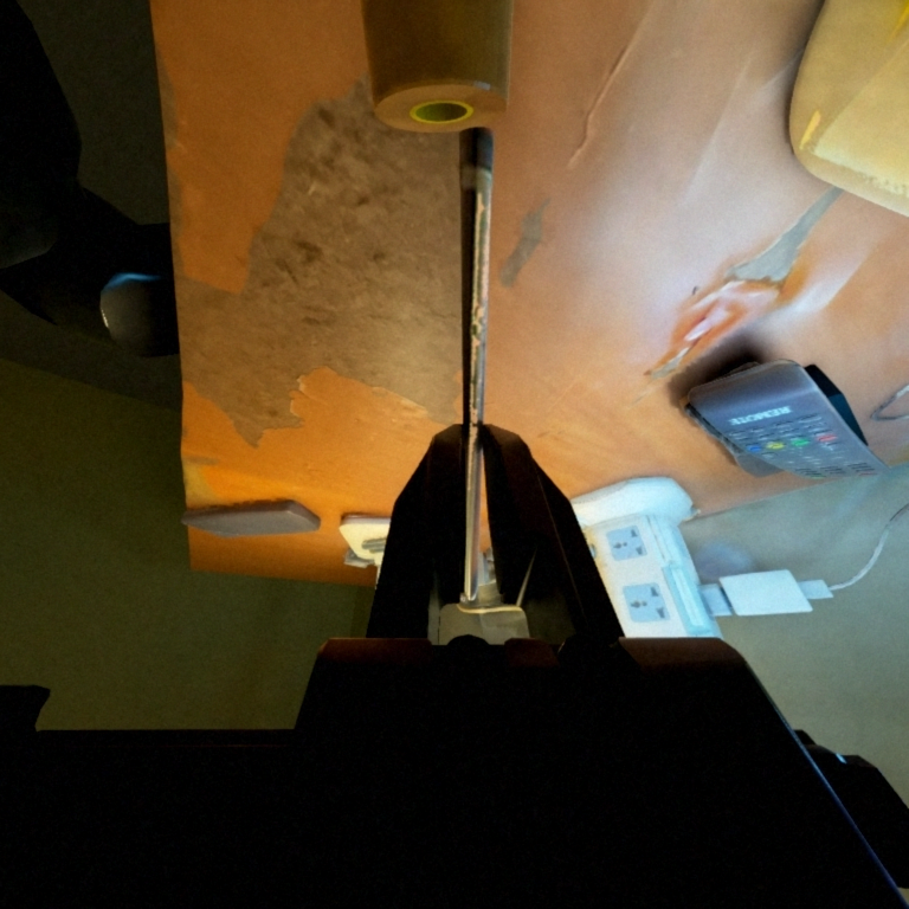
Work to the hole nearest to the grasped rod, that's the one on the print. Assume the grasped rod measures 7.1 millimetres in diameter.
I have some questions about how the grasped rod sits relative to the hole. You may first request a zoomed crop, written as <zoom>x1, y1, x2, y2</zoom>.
<zoom>280, 0, 620, 340</zoom>
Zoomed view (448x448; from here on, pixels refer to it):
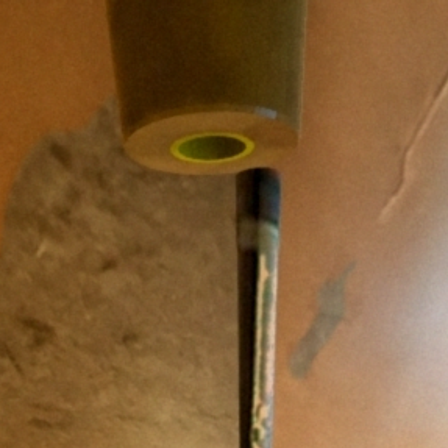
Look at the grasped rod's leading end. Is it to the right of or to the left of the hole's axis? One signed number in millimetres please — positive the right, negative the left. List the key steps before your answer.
Leading end at [258, 175], hole at [212, 148]
Gap along the axis ≈ 4.8 mm
Pushed straight in, it lands at [258, 128]
Its miss has a component of 46.9 px to the right
Scale that way ≈ 6.47 px/mm
Offset = 46.9 / 6.47 = 7.2 mm
Final answer: 7.2
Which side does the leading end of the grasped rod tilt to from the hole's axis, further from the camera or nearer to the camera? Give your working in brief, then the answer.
If it were straight, the grasped rod would be seen about 79° from end-on
It's seen about 76° from end-on
Its tail end leans 79 - 76 = 3° nearer to the camera, so its leading end points further from the camera
Final answer: further
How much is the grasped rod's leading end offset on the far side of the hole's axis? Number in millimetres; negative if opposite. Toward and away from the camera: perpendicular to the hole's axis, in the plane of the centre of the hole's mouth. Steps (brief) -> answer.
Leading end at [258, 175], hole at [212, 148]
Gap along the axis ≈ 4.8 mm
Pushed straight in, it lands at [258, 128]
Its miss has a component of 18.0 px nearer to the camera
Scale that way ≈ 2.41 px/mm
Offset = 18.0 / 2.41 = 7.5 mm
Final answer: -7.5
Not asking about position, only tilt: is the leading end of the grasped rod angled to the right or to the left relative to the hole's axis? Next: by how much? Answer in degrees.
1° right
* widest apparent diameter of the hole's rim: 68 px
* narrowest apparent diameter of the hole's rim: 24 px
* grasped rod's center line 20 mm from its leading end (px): [256, 334]
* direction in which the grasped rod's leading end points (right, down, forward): [-0.03, -0.82, -0.56]
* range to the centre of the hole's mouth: 9.6 cm
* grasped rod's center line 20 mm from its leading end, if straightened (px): [257, 334]
